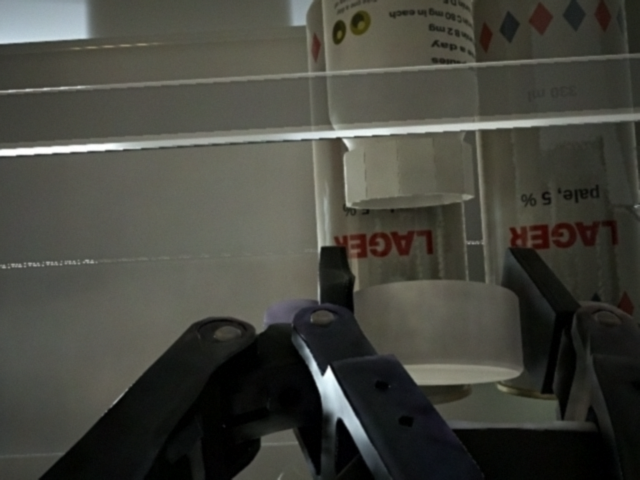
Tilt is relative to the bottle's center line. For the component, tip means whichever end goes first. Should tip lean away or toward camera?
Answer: toward

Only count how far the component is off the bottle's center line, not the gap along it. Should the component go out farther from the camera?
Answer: Yes

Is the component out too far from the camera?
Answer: No

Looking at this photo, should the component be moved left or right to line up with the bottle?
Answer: It should be moved left.

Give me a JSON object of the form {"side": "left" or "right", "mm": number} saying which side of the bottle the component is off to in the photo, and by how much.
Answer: {"side": "right", "mm": 3.6}

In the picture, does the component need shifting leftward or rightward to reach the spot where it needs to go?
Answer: It needs shifting leftward.
